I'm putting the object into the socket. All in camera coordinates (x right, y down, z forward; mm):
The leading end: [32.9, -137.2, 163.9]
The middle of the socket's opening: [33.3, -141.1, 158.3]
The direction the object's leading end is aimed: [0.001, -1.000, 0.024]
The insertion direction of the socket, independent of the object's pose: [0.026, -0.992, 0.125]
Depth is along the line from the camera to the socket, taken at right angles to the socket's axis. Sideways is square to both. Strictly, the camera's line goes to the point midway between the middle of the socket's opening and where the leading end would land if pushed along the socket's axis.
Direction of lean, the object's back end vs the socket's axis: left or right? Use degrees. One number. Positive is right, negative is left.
0.3
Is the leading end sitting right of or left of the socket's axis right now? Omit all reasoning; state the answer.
Left
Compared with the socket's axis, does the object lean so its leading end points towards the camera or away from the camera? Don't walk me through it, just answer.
Towards
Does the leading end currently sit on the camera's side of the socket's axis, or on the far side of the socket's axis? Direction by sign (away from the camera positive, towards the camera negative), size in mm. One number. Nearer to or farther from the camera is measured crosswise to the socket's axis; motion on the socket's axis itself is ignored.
5.9
